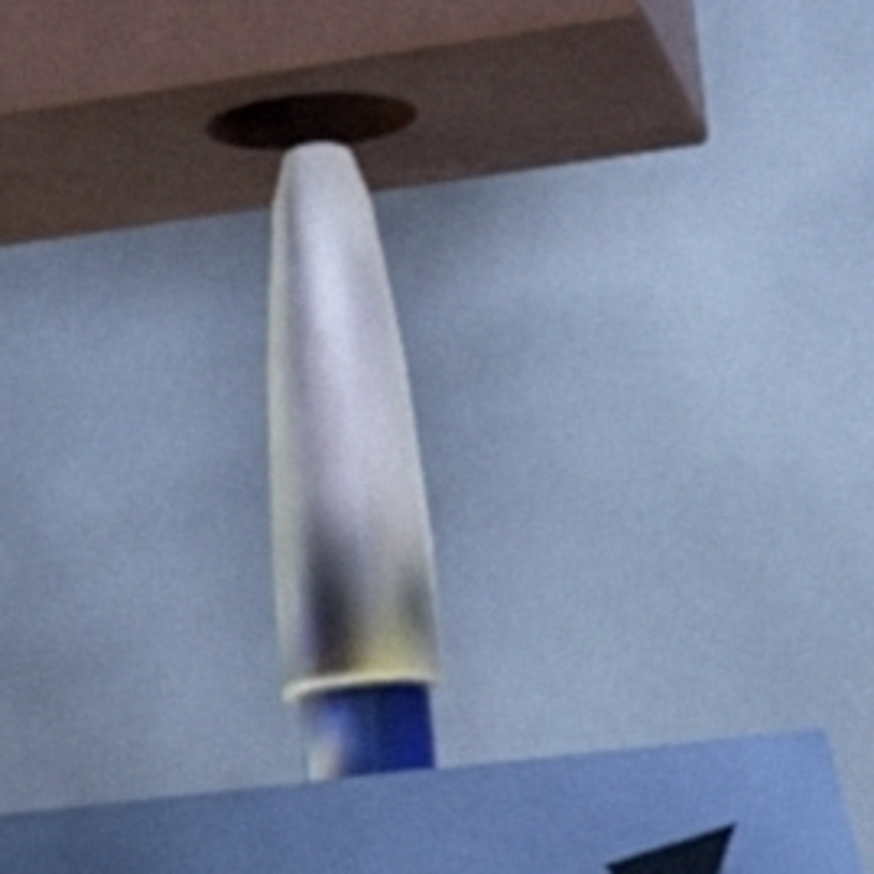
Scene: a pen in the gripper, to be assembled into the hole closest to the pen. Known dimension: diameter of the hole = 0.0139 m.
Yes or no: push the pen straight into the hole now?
No. Tilt the pen's back end 8° to the far side, pivoting on its leading end. Then slide it straight in.
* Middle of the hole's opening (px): [311, 122]
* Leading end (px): [316, 149]
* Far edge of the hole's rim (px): [313, 149]
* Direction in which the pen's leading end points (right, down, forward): [-0.10, -0.95, 0.29]
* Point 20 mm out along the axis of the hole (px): [337, 424]
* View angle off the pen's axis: 68°
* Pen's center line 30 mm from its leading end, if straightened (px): [356, 604]
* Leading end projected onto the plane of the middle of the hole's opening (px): [315, 128]
